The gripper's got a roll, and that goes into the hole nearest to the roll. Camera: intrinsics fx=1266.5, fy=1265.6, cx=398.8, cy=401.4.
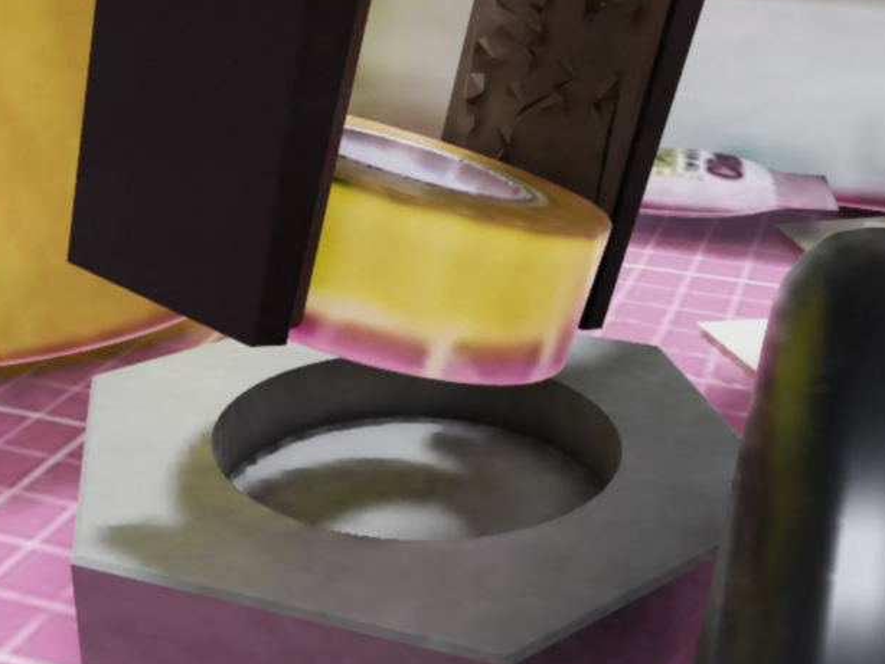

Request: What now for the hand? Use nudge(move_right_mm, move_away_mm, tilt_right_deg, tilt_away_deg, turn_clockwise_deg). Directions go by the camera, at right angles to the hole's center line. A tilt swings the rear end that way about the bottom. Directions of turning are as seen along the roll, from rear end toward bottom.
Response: nudge(6.2, 4.8, -15, -6, 0)
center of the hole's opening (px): (416, 432)
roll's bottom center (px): (363, 300)
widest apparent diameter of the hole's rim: 409 px
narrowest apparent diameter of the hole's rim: 187 px
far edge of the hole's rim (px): (414, 352)
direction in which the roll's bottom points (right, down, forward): [-0.28, 0.91, 0.31]
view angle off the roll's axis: 75.6°
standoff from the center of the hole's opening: 18.1 mm
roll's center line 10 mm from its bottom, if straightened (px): (363, 210)
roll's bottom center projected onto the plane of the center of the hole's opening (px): (362, 450)
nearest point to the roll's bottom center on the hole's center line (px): (420, 286)
